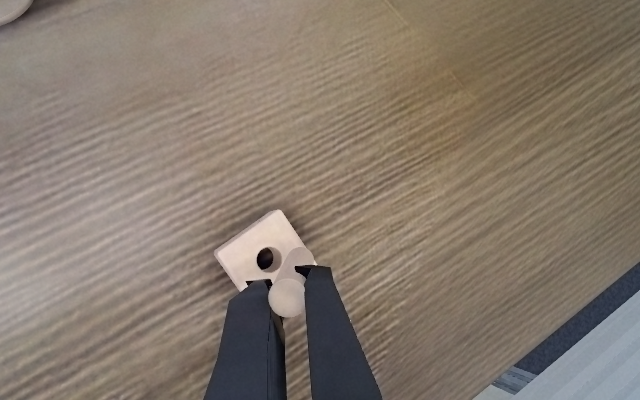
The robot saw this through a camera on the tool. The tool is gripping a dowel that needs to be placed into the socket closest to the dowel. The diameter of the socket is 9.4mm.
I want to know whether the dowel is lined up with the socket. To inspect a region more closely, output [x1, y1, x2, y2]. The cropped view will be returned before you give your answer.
[200, 190, 380, 370]
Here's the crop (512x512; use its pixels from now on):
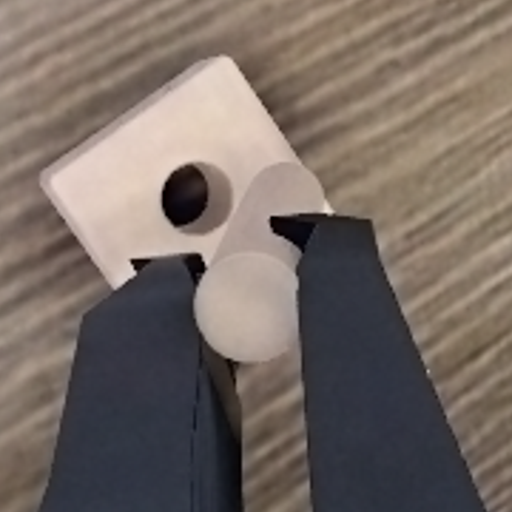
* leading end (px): (285,200)
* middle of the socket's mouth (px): (197,198)
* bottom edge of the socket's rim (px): (197,235)
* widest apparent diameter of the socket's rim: 74 px
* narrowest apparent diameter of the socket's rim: 71 px
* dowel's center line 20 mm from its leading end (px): (272,232)
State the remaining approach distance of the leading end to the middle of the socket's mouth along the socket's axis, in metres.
Can't tell exactly when looking along the axis: about 0.0280 to 0.0480 m. A side view would help.
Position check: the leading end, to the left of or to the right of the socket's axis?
right
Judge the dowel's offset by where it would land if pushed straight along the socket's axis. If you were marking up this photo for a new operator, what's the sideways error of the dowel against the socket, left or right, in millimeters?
Right, 3.5 mm
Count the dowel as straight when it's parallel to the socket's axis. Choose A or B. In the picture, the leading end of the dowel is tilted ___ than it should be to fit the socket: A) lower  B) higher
B
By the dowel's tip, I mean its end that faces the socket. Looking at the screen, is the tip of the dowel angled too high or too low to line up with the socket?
Too high
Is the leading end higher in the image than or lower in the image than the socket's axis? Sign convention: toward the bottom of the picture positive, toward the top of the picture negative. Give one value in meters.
-0.0012
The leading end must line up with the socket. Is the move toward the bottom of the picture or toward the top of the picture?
down
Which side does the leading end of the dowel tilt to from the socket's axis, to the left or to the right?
right
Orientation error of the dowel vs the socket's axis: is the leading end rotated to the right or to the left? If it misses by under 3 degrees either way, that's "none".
right
